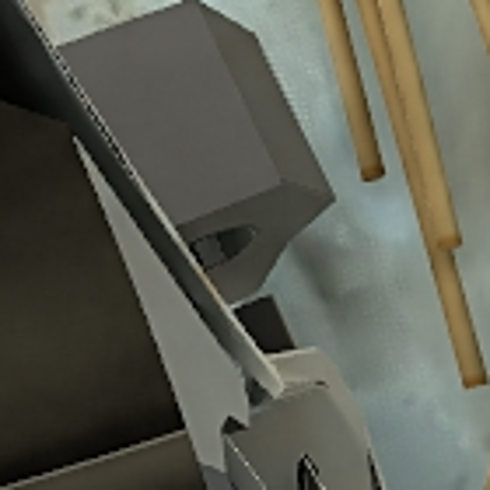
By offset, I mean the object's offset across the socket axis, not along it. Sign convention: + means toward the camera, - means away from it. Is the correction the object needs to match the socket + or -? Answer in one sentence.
The correction is +.

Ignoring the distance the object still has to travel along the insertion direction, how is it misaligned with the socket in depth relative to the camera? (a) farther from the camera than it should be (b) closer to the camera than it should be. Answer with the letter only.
a

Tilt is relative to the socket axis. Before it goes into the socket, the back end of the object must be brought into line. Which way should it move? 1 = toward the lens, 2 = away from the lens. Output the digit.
1

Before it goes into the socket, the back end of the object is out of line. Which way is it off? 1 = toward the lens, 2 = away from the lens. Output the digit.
2
